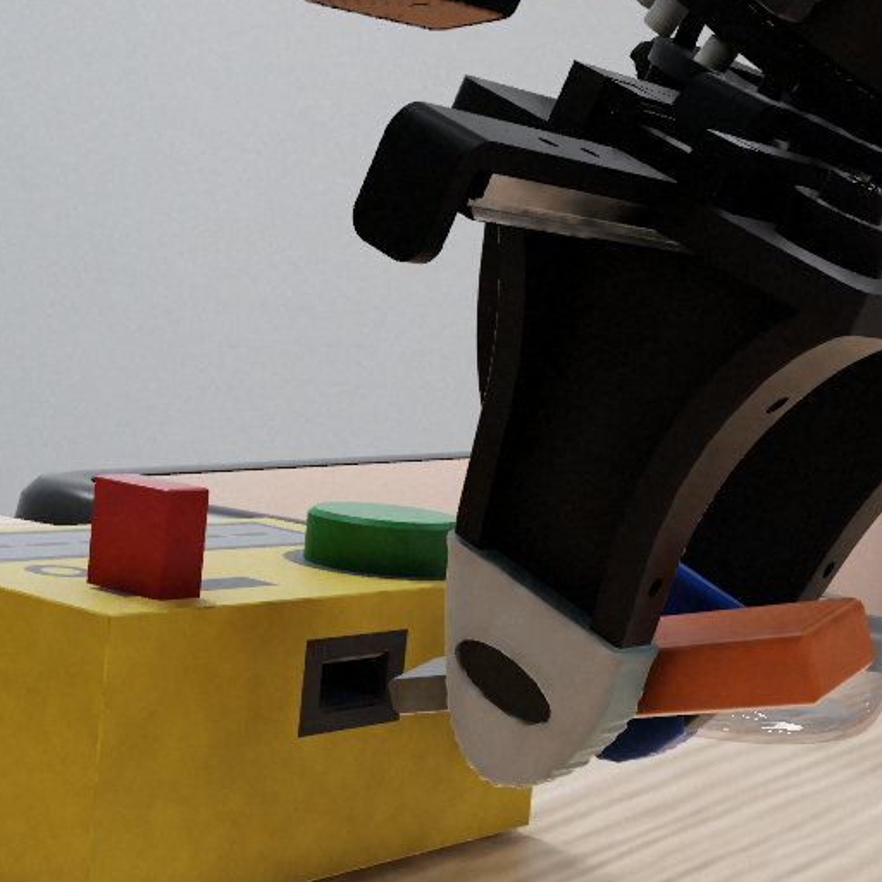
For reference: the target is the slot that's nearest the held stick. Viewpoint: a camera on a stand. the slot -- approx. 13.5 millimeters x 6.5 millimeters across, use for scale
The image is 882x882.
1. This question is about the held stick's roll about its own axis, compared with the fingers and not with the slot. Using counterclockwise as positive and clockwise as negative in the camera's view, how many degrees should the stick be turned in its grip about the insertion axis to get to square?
-11°
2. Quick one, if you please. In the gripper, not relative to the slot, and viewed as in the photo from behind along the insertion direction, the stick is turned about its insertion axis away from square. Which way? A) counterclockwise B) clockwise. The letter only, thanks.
A
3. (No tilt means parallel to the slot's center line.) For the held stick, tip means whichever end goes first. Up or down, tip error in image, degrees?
Down 15°
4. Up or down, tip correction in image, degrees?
Up 15°
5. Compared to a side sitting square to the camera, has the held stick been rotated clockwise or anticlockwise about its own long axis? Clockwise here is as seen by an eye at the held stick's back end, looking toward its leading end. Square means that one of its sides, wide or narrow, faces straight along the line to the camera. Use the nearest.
anticlockwise
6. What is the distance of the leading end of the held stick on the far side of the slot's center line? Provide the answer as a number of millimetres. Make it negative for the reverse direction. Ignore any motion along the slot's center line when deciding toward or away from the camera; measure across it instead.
-0.7
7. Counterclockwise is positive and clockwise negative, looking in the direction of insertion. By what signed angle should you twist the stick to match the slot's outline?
-11°
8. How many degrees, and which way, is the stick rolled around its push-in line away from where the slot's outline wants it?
11° counterclockwise.
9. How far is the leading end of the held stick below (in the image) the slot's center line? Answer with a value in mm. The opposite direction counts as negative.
-1.5
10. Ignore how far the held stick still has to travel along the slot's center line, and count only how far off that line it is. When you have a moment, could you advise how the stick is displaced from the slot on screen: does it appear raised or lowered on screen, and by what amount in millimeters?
Raised, 1.5 mm
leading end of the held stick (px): (411, 686)
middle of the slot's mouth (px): (354, 681)
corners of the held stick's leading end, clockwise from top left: (382, 680), (430, 657), (438, 691), (391, 716)
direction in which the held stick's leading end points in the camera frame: [-0.80, 0.13, 0.58]
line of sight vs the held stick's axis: 52 degrees
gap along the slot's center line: 11.6 mm
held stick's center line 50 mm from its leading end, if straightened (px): (693, 758)
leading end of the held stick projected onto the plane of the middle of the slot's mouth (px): (353, 671)
